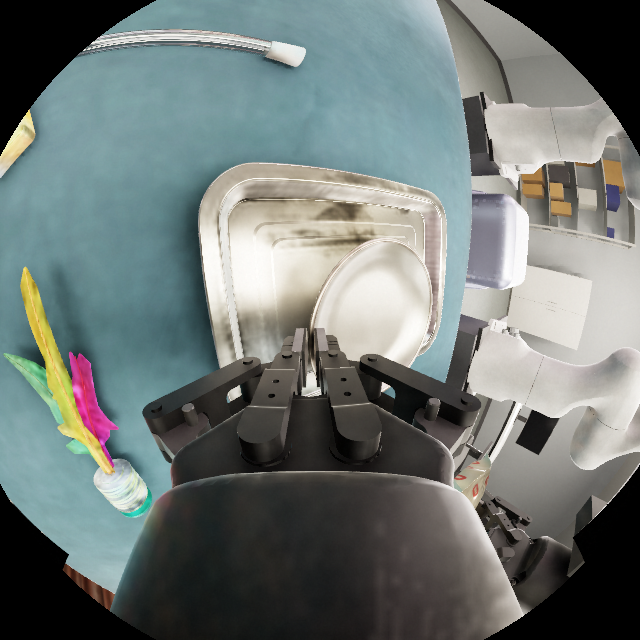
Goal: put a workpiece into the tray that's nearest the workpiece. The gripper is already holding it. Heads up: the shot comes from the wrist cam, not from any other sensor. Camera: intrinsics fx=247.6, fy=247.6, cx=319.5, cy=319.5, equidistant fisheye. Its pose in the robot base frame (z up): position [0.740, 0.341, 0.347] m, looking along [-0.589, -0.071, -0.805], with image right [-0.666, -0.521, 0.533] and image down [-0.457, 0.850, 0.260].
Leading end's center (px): [372, 320]
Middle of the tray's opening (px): [369, 287]
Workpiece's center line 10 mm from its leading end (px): [380, 323]
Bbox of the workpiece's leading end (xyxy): [324, 263, 408, 372]
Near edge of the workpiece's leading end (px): [327, 309]
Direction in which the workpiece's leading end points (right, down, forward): [-0.52, -0.27, 0.81]
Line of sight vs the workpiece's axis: 47°
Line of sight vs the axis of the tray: 45°
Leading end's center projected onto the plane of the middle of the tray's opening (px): [368, 319]
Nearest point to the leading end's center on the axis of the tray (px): [373, 288]

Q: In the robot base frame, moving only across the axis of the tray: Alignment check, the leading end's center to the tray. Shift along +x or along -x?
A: +x

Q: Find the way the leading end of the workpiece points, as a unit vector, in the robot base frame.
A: [0.00, -0.01, -1.00]

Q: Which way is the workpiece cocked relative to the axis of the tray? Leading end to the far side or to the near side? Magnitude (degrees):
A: 0°

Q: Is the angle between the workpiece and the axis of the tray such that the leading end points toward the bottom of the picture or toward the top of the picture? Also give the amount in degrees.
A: 1° up

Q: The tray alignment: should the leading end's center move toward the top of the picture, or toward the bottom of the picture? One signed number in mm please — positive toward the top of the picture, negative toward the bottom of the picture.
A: 25.5

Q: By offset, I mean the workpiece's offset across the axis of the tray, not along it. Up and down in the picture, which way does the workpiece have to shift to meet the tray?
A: Up

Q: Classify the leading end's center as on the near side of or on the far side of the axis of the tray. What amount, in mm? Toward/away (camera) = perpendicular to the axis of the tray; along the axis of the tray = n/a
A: 10.0 mm to the far side

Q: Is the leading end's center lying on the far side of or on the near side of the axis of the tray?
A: Far side
